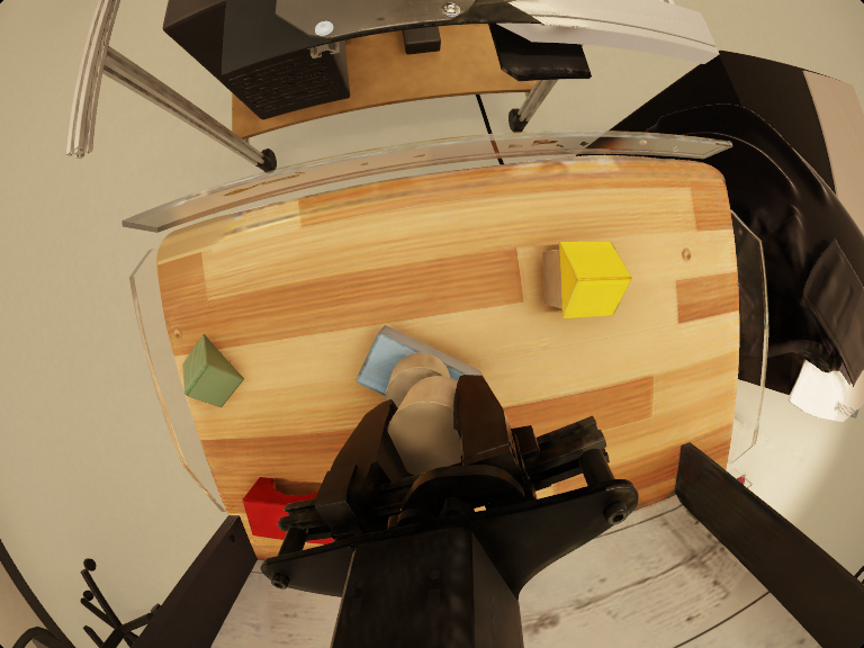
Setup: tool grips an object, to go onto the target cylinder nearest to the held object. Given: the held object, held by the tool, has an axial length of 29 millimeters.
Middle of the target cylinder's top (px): (419, 401)
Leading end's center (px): (439, 409)
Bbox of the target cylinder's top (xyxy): [384, 367, 454, 432]
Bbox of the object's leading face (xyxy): [404, 375, 475, 441]
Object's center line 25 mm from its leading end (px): (430, 436)
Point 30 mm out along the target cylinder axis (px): (418, 430)
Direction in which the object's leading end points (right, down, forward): [0.14, -0.14, 0.98]
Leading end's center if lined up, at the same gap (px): (419, 405)
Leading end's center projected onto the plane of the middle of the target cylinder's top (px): (439, 405)
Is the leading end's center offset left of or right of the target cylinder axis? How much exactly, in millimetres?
Right, 7.7 mm
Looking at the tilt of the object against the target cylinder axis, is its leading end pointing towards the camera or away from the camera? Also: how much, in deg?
Towards, 0.6 degrees
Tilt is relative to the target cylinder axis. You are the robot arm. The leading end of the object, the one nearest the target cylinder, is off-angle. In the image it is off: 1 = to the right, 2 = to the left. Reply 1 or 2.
1
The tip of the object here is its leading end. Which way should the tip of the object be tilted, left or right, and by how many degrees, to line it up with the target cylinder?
Left, 9.1 degrees
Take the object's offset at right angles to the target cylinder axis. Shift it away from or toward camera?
Toward
